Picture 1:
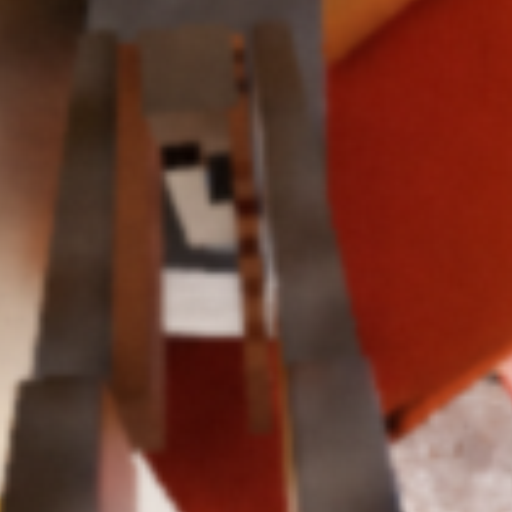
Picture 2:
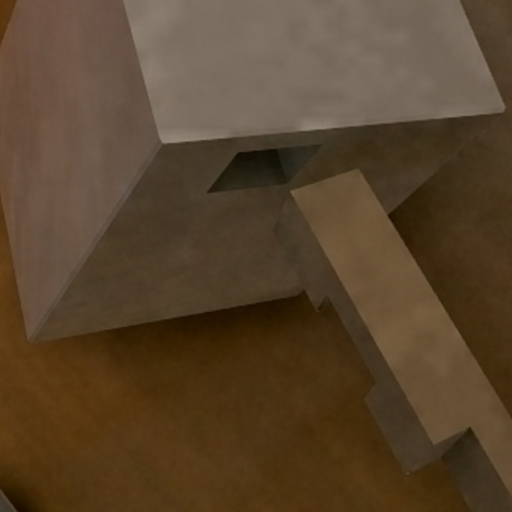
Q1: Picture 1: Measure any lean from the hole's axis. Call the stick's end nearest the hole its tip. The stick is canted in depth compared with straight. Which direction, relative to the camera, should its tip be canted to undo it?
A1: Toward the camera
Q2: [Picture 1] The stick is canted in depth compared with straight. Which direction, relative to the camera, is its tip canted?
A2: Away from the camera
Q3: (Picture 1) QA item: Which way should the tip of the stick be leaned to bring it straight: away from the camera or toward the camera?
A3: The tip should be leaned 11° toward the camera.
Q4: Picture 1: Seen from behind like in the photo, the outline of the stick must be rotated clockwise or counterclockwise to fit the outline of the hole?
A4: clockwise
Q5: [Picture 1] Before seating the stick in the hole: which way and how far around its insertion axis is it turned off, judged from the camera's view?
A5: counterclockwise 7°
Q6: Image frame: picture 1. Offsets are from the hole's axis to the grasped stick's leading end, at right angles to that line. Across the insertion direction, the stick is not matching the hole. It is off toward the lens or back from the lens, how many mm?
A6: Toward the lens, 2.5 mm.
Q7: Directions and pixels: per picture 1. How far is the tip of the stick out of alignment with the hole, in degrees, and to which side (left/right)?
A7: 5 degrees, right
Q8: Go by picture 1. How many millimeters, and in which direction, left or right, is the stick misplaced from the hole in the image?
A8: 4.0 mm, left
